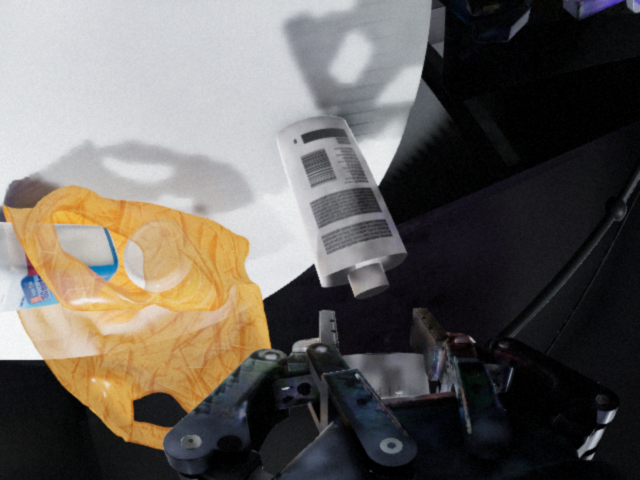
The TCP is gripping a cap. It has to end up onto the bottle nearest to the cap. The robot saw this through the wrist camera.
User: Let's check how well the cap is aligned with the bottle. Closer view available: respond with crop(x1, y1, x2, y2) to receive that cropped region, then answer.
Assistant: crop(250, 260, 440, 450)
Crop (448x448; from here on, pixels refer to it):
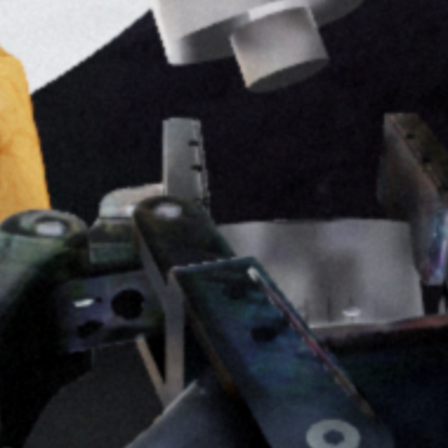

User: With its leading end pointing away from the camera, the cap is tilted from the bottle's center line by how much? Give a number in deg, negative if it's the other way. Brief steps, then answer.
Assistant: If it were straight, the cap would be seen about 90° from end-on
It's seen about 75° from end-on
Its back end leans 90 - 75 = 15° closer to the camera, so its leading end points farther from the camera
=> 15

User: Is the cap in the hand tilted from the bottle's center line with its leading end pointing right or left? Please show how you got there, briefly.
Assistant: Leading end at (300, 239)
10 mm back along its center line: (302, 286)
If it were straight, that would be at (315, 284)
The difference has a component of 12.4 px left
At about 4.99 px/mm, that's 12.4 / 4.99 = 2.5 mm
Its back end leans asin(2.5 / 10) = 14° that way, so its leading end points right
=> Right
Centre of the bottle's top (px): (289, 76)
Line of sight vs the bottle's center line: 78 deg
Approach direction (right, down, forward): [-0.29, -0.87, 0.40]
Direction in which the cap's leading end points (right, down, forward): [0.01, -0.80, 0.59]
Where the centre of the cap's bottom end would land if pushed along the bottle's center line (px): (250, 93)
